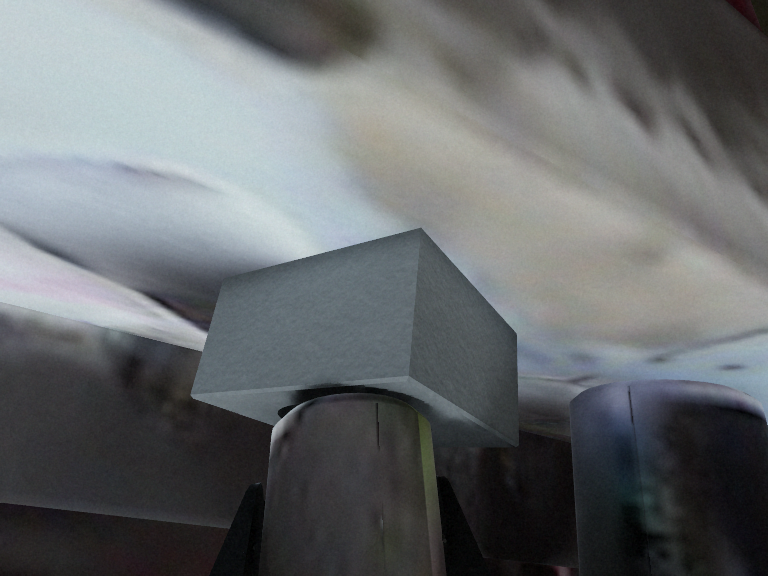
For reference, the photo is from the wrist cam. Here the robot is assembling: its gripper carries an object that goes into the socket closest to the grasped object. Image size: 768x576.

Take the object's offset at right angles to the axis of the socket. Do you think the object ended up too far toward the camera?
Yes
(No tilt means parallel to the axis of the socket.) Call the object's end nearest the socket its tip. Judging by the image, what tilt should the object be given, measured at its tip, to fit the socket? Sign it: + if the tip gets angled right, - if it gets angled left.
7°
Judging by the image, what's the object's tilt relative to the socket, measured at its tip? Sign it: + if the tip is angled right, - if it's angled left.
-7°
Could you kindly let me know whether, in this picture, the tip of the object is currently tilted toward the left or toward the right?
The tip is tilted toward the left.
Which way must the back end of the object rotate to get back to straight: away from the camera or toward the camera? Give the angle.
Away from the camera, 10°
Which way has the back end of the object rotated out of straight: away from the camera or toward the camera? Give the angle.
Toward the camera, 10°
